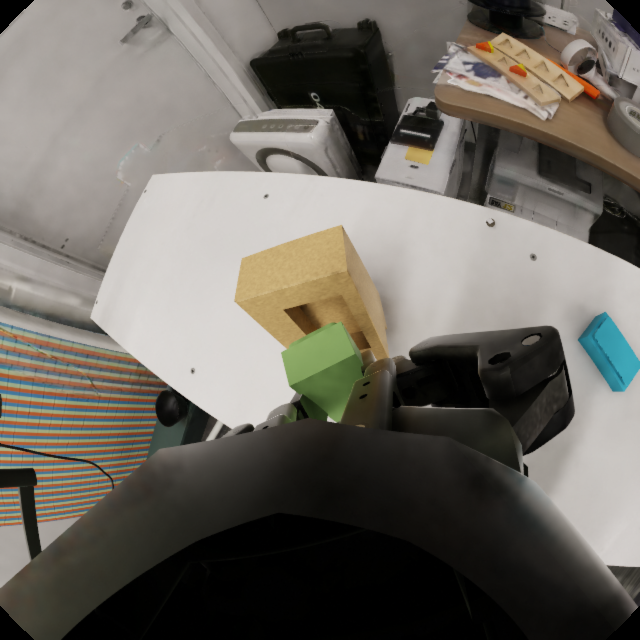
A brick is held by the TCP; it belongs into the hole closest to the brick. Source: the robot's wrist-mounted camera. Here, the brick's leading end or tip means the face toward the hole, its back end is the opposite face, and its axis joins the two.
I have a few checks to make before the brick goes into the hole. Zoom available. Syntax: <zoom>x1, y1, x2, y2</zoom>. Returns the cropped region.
<zoom>250, 250, 430, 430</zoom>
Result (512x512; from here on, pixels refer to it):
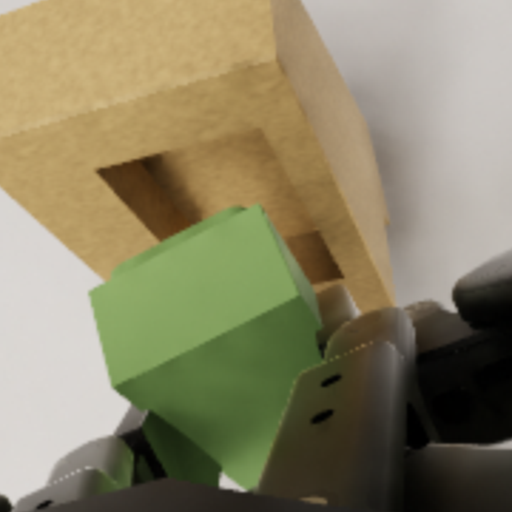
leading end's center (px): [235, 313]
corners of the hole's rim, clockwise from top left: [93, 170], [260, 127], [344, 278], [216, 303]
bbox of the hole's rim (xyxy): [93, 127, 344, 303]
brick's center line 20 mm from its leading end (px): [267, 399]
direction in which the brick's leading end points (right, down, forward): [-0.27, -0.69, 0.67]
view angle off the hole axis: 60°
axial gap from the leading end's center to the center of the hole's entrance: 21.4 mm
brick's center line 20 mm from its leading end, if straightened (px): [240, 412]
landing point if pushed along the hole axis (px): [230, 218]
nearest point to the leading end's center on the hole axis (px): [240, 323]
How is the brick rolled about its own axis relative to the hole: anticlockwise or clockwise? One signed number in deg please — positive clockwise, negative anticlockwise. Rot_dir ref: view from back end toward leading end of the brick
-1
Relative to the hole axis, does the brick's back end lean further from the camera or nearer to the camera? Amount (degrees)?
nearer, 11°
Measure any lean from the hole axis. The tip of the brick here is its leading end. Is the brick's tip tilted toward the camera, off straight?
No.
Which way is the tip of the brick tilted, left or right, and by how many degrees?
Left, 15 degrees
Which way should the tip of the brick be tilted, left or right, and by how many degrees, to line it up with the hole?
Right, 15 degrees
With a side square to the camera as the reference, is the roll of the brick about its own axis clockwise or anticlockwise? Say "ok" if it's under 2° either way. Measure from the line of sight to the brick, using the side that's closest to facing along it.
anticlockwise
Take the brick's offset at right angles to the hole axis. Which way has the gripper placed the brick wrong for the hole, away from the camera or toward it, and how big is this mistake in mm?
Toward the camera, 5.1 mm.
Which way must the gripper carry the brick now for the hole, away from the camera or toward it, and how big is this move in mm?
Away from the camera, 5.1 mm.
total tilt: 18°
